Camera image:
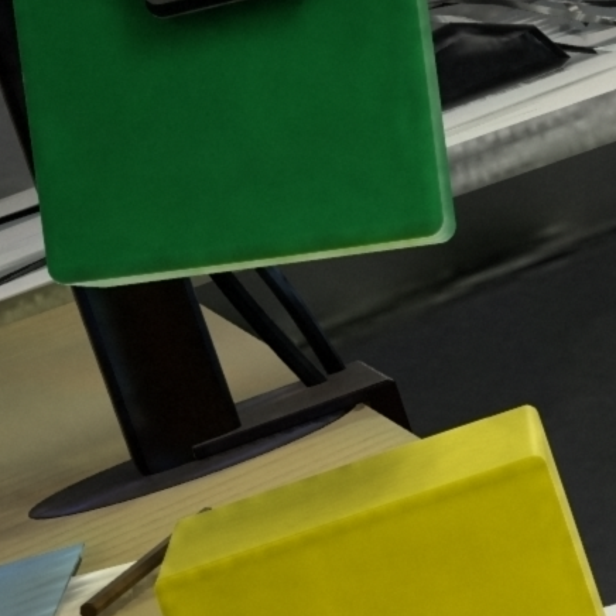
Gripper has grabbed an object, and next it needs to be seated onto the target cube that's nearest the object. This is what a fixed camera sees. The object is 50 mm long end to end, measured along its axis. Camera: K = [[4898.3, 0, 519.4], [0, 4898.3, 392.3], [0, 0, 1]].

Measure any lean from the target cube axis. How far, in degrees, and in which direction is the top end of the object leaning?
11° to the right
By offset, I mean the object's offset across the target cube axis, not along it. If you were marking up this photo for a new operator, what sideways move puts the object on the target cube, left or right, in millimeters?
Right, 1.4 mm
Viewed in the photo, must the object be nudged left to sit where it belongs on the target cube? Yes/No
No
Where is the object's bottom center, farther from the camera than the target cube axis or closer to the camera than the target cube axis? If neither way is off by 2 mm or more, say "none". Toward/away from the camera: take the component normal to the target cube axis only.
Farther
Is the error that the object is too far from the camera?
Yes
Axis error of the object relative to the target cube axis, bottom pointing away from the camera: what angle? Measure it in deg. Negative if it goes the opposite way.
-6
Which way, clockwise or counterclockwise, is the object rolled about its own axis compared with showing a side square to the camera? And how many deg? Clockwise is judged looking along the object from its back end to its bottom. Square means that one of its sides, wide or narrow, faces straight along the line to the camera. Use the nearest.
Clockwise, 4 degrees
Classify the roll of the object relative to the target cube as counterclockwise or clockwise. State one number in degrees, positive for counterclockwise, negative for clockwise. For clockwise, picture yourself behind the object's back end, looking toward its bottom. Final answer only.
-1
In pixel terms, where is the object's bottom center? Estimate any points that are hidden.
[261, 263]
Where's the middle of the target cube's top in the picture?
[349, 488]
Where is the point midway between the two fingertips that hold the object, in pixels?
[260, 40]
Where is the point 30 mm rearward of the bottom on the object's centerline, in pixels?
[231, 29]
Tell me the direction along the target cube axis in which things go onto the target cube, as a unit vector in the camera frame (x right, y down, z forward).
[0.32, 0.94, 0.13]
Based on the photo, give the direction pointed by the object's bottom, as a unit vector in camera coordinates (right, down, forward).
[0.13, 0.99, 0.01]
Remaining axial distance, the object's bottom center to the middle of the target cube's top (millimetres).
28.6 mm
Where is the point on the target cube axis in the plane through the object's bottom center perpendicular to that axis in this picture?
[275, 271]
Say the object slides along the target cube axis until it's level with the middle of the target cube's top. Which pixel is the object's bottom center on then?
[333, 475]
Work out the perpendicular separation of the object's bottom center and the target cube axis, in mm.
17.0 mm
